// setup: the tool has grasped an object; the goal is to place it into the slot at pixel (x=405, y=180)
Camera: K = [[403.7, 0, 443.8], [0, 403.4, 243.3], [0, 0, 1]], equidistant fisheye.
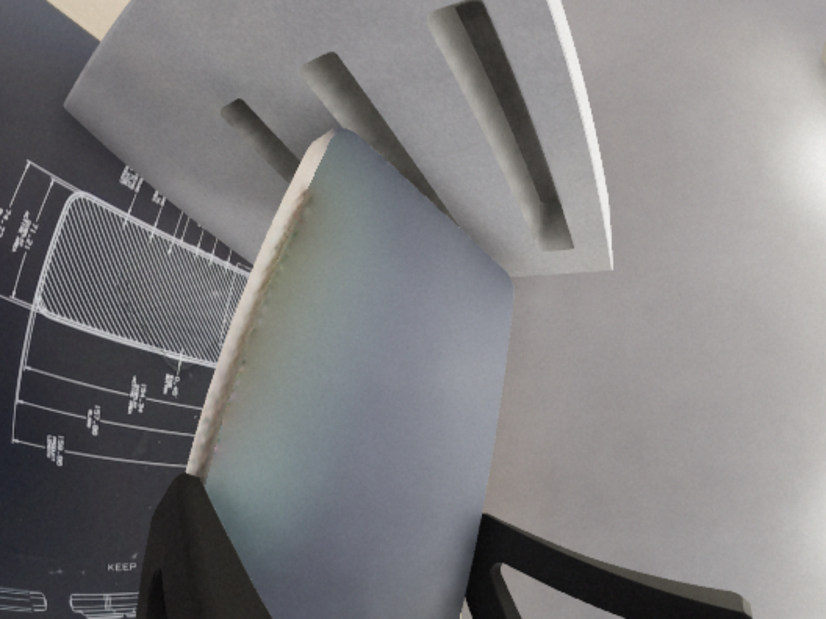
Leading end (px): x=434, y=216
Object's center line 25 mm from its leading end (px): x=414, y=301
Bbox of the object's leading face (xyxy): [329, 124, 511, 278]
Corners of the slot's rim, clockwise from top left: x=294, y=68, x=334, y=49, x=480, y=256, x=449, y=259
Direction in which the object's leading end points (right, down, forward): [0.18, -0.84, 0.51]
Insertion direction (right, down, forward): [0.17, -0.85, 0.51]
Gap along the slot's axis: 4.1 mm
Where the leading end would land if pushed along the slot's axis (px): x=437, y=204
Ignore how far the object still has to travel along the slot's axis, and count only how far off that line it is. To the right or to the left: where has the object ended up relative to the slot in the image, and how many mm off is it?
To the right, 9.7 mm
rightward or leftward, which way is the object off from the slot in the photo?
rightward
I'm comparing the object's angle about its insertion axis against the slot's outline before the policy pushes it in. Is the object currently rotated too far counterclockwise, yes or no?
Yes.
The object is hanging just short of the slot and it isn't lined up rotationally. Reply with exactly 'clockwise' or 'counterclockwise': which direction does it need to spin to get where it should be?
clockwise
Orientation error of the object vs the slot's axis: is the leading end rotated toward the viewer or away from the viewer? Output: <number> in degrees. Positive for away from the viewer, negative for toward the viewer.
0
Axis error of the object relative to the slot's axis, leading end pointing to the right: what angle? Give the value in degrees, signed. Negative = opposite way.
+1
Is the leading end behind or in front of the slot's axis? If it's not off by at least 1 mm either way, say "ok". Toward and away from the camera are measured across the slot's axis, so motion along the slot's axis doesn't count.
Behind
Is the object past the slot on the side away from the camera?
Yes
